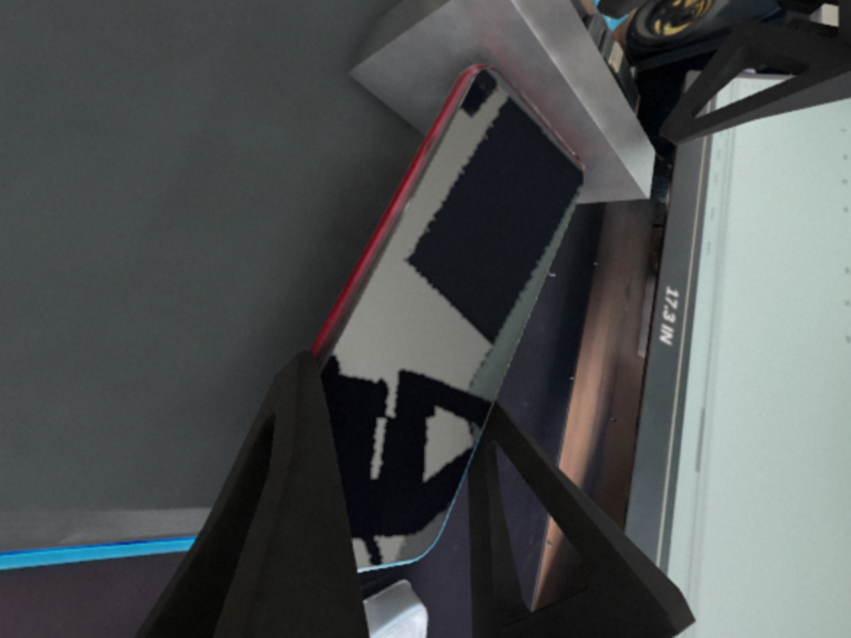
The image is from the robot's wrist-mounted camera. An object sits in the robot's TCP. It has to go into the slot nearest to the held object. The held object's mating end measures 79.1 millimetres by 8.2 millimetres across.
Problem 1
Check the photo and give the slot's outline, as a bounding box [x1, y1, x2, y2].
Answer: [462, 41, 588, 172]

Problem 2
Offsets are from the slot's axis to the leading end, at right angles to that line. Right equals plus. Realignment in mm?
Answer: -2 mm

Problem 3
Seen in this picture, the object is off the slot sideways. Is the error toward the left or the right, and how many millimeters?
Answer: Toward the right, 2 mm

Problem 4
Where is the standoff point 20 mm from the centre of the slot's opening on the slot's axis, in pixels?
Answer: [523, 161]

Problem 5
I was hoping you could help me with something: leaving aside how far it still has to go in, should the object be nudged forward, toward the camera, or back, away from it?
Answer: back

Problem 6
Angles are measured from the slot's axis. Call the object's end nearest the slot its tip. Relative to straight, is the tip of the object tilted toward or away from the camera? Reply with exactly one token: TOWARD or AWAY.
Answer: TOWARD

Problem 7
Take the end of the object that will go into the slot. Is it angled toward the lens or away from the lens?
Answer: Toward the lens

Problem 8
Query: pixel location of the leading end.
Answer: [539, 120]

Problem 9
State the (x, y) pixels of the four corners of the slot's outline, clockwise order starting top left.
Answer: [462, 52], [482, 41], [588, 169], [569, 172]

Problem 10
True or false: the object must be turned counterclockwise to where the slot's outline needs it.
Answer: False

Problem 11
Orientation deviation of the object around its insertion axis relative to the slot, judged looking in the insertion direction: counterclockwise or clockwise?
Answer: counterclockwise

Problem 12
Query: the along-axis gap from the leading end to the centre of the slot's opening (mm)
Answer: 1 mm

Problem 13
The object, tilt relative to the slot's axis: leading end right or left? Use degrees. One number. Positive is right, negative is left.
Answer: +8
